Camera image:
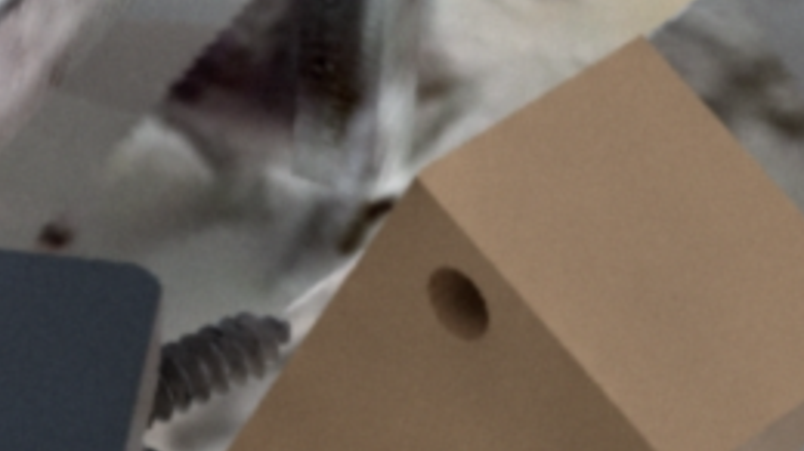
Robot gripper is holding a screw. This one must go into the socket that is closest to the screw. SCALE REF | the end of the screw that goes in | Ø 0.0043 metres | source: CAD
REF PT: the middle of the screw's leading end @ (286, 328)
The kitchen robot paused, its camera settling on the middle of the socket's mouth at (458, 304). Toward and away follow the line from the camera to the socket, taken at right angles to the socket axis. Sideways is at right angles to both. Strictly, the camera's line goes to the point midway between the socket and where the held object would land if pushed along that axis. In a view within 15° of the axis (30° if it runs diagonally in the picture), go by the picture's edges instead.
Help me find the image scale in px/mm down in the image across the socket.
15.7
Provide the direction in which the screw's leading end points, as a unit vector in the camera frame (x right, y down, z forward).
[0.79, -0.33, 0.51]
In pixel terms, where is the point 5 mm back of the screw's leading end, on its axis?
(220, 358)
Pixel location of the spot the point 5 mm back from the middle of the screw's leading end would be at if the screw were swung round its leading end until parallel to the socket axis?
(228, 365)
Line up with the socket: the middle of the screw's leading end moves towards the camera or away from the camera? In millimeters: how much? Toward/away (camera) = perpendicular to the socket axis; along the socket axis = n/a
away, 8.9 mm
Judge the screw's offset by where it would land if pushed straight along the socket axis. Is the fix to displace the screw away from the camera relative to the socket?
Yes
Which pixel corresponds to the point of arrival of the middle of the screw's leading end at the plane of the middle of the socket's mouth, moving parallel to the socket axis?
(494, 198)
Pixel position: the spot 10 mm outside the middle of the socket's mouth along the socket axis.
(351, 372)
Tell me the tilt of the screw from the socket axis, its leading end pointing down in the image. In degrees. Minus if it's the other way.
+7
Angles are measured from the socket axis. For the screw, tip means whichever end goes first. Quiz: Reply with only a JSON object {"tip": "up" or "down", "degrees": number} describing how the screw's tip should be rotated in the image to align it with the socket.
{"tip": "up", "degrees": 7}
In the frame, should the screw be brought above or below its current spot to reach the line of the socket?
Below
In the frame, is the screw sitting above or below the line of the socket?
Above
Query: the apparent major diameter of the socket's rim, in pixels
81 px
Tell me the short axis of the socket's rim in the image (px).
49 px
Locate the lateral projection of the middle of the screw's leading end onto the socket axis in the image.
(253, 435)
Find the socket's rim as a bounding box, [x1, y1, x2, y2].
[428, 266, 488, 341]
